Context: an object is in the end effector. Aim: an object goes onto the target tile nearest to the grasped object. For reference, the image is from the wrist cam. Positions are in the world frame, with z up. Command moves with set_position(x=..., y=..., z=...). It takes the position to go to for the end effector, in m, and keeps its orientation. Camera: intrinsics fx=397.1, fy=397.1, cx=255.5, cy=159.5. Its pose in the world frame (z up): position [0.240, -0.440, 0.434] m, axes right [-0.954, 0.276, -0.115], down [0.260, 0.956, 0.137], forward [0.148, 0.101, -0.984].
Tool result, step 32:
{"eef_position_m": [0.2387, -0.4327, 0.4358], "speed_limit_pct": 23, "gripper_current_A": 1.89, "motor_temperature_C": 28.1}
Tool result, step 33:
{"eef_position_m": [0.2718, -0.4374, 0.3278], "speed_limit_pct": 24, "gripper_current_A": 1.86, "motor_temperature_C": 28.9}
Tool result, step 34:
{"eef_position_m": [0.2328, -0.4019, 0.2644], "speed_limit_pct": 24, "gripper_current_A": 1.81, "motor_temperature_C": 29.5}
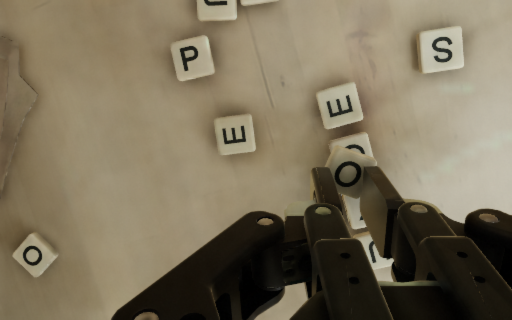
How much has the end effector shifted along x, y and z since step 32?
[-0.0059, 0.0308, -0.1714]
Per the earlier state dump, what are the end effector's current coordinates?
[0.2328, -0.4019, 0.2644]
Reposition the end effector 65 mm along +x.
set_position(x=0.2978, y=-0.4019, z=0.2644)
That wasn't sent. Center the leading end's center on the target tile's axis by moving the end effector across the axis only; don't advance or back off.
set_position(x=0.2264, y=-0.4035, z=0.2644)
